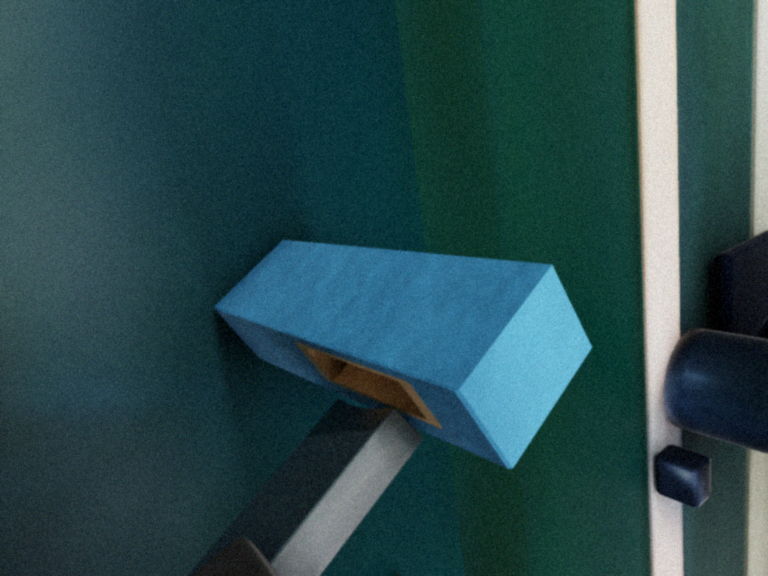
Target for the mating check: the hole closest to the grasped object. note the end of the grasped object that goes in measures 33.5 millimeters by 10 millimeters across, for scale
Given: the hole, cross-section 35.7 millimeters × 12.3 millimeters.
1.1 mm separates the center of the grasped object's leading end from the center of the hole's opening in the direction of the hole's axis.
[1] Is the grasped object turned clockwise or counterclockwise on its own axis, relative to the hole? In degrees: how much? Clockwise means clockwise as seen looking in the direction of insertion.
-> 17.9 deg counterclockwise
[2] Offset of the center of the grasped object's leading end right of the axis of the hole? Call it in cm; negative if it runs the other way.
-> +0.80
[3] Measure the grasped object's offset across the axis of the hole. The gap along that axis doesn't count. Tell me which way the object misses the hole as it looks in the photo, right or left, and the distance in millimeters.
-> Right, 8.0 millimeters
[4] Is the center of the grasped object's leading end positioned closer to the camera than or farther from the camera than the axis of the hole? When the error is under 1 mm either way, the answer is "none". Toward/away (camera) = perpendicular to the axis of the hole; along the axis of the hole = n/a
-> Farther
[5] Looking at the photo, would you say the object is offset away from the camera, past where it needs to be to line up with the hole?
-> Yes
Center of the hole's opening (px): [361, 380]
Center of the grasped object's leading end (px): [377, 415]
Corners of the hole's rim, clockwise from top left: [304, 347], [398, 381], [427, 420], [332, 380]
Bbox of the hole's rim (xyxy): [304, 347, 427, 420]
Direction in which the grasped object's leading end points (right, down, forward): [0.62, -0.69, 0.37]
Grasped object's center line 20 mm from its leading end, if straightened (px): [322, 484]
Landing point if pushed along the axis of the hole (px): [380, 412]
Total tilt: 0.9 deg
